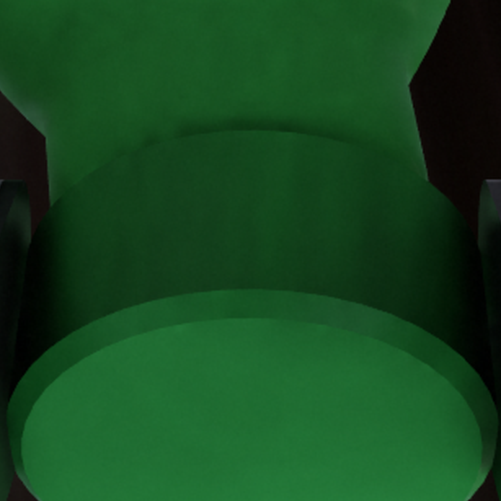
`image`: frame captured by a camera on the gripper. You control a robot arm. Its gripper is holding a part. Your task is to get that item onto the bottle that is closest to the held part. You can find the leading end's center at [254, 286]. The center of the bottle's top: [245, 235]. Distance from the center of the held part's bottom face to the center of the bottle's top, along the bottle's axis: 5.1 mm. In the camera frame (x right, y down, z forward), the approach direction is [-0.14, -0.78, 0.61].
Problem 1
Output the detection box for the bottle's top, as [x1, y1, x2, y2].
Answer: [58, 130, 427, 324]
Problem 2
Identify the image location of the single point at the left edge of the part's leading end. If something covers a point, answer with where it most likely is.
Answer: [28, 297]
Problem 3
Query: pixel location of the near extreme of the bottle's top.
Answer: [230, 133]
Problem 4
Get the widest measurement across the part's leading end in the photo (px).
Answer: 457
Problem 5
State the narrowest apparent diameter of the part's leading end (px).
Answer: 287
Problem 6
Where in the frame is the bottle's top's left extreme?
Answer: [59, 262]
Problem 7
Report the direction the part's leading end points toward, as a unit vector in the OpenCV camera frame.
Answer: [0.00, -0.68, 0.74]
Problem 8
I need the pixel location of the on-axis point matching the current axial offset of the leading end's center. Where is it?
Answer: [252, 285]
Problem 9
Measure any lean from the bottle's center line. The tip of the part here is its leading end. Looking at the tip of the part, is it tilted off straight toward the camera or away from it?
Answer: Away
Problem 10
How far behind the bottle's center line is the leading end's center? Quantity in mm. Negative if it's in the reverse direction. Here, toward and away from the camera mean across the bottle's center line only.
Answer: 0
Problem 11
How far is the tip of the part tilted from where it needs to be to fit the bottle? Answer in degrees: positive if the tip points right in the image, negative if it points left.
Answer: +7°
